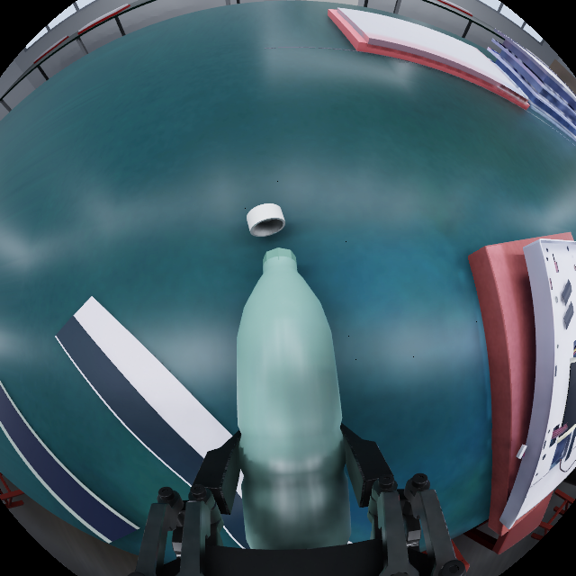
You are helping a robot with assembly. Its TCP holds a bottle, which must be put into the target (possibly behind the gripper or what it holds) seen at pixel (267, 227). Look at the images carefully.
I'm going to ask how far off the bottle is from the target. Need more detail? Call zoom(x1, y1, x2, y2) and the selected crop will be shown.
zoom(190, 170, 400, 380)
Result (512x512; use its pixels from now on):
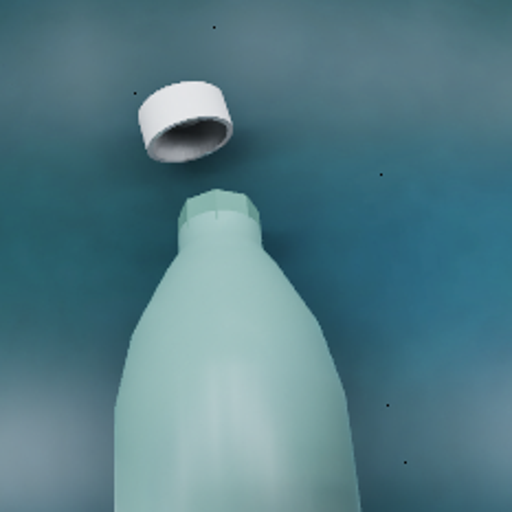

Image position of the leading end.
(218, 214)

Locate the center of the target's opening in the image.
(190, 140)

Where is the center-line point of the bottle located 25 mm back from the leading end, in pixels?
(222, 283)

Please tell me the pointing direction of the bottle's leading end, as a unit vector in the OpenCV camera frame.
[-0.07, -0.86, 0.51]

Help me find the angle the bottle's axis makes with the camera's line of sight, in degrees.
53

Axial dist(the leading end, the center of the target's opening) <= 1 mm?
No

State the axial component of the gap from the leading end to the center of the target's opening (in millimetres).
31.6

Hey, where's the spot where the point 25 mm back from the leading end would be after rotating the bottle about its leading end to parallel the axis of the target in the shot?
(241, 289)

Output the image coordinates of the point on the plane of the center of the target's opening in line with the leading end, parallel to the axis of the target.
(192, 129)

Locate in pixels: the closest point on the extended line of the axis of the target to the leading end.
(215, 223)

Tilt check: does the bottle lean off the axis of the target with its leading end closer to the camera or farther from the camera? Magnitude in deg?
18° farther

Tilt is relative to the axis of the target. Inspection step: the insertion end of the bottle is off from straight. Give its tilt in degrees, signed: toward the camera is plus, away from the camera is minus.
-18°

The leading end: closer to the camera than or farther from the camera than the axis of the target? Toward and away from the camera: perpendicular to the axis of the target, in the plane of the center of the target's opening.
Closer

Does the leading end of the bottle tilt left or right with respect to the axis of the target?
Right

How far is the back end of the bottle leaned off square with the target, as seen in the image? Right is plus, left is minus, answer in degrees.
-11°
